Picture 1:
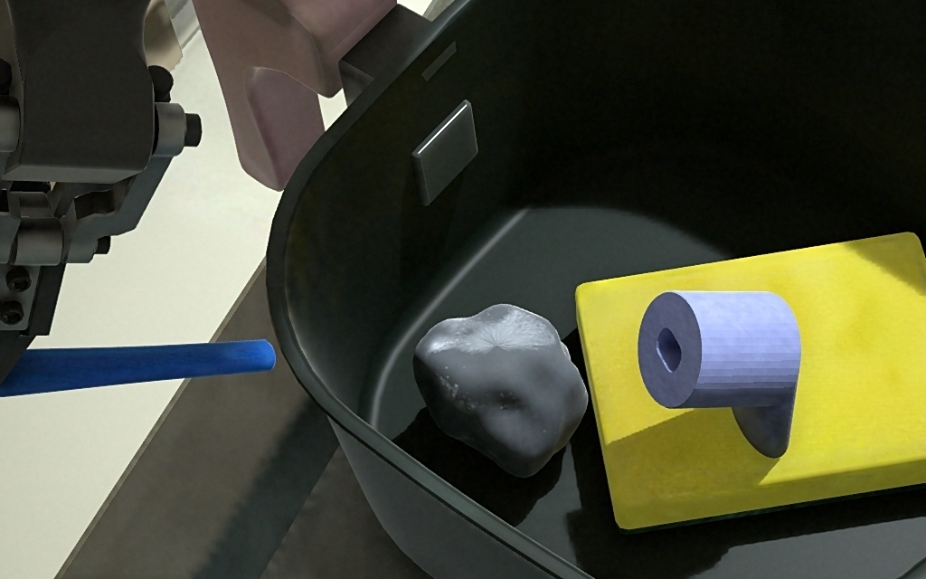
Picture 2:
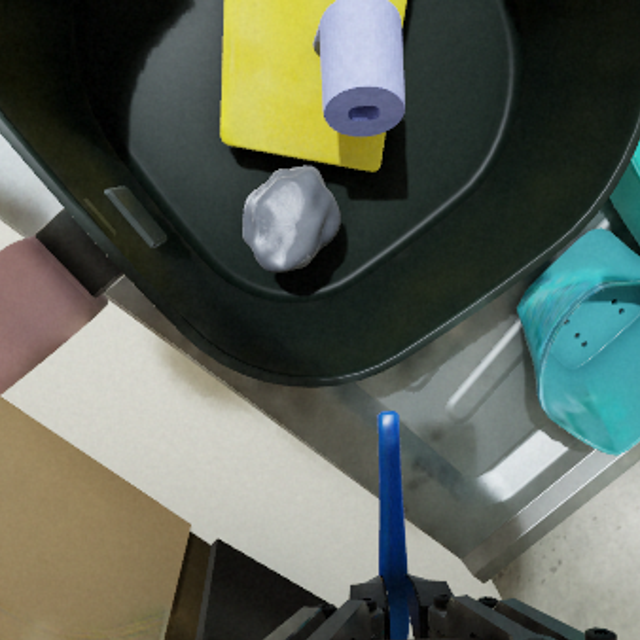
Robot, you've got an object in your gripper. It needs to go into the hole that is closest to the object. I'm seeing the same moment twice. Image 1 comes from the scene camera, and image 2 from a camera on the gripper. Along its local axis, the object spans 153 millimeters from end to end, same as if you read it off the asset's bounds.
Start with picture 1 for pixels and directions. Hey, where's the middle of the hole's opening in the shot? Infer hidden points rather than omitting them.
(668, 349)

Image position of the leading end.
(272, 354)

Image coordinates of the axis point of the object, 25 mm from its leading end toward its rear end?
(176, 361)

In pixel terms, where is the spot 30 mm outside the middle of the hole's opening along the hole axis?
(579, 350)

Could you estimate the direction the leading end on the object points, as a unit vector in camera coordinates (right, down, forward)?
[0.92, -0.05, 0.40]

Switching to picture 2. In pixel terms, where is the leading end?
(387, 411)

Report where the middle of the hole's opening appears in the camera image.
(364, 113)

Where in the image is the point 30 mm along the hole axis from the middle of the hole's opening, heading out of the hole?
(367, 186)

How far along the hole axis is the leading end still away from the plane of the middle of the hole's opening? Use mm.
124 mm

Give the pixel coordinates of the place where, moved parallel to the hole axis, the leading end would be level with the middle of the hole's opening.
(374, 107)

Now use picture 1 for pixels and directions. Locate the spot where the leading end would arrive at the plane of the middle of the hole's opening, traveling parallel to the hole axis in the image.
(679, 351)

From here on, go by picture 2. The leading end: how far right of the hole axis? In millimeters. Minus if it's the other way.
4

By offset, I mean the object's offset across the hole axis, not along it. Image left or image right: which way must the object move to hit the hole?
Image left

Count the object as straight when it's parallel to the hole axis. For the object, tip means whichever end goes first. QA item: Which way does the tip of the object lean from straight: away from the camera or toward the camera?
The tip leans 5° toward the camera.

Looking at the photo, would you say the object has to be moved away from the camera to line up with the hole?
Yes

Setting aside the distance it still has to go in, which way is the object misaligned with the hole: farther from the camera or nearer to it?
Nearer

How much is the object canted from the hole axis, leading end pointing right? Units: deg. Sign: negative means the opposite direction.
0

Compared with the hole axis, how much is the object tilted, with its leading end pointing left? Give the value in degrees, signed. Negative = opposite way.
0

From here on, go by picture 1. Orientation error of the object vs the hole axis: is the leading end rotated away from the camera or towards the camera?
Towards

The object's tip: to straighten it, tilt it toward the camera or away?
Away, by 4°.
